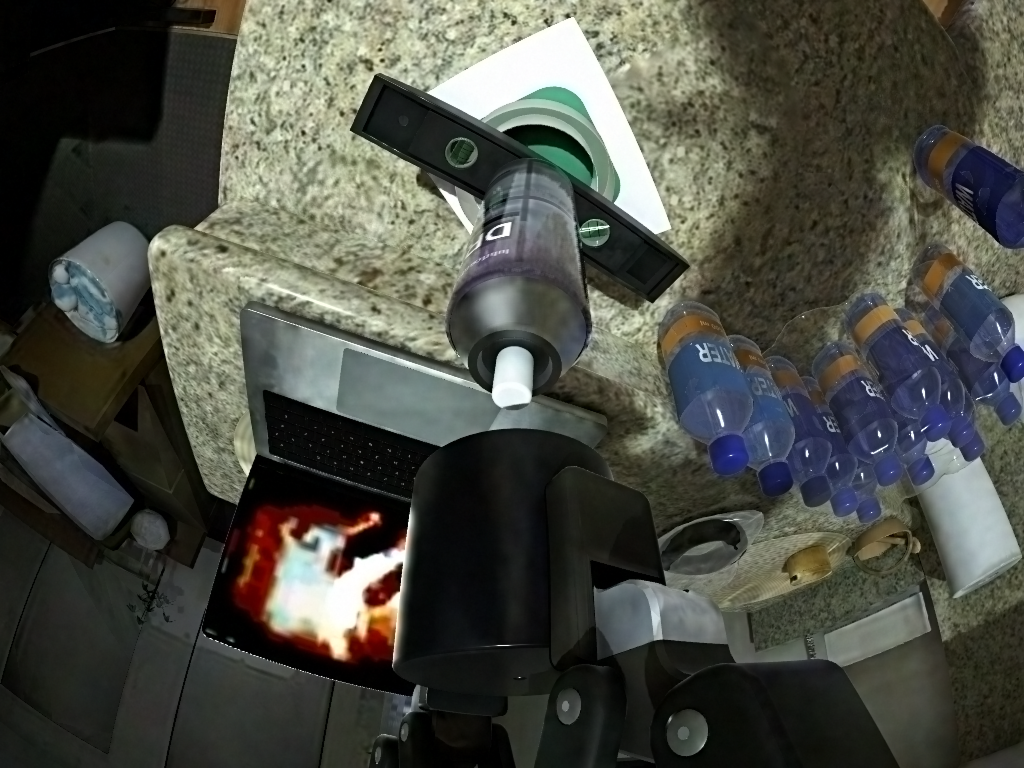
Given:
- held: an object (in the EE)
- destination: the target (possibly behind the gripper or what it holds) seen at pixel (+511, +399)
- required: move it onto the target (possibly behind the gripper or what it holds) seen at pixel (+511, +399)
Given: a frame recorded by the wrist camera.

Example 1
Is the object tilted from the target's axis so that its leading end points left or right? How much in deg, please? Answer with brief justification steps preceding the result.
Leading end at [513, 496]
30 mm back along its center line: [517, 605]
If it were straight, that would be at [505, 608]
The difference has a component of 12.1 px right
At about 4.53 px/mm, that's 12.1 / 4.53 = 2.7 mm
Its back end leans asin(2.7 / 30) = 5° that way, so its leading end points left
Answer: 5° left
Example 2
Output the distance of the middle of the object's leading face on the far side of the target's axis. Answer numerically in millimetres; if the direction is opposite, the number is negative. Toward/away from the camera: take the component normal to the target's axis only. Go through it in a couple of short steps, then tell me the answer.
Leading end at [513, 496], target at [511, 399]
Gap along the axis ≈ 30.7 mm
Pushed straight on, it lands at [520, 407]
Its miss has a component of 6.7 px to the far side
Scale that way ≈ 2.24 px/mm
Offset = 6.7 / 2.24 = 3.0 mm
Answer: 3.0
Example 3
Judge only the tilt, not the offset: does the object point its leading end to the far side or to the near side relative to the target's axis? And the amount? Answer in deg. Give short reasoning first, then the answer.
Leading end at [513, 496]
30 mm back along its center line: [517, 605]
If it were straight, that would be at [505, 608]
The difference has a component of 3.2 px to the near side
At about 1.15 px/mm, that's 3.2 / 1.15 = 2.8 mm
Its back end leans asin(2.8 / 30) = 5° that way, so its leading end points to the far side
Answer: 5° to the far side
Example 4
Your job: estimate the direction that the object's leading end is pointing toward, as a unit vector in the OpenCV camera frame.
[-0.03, -0.65, 0.76]
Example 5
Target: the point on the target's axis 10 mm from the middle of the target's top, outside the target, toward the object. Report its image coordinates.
[509, 425]
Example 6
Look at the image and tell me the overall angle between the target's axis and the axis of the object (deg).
7
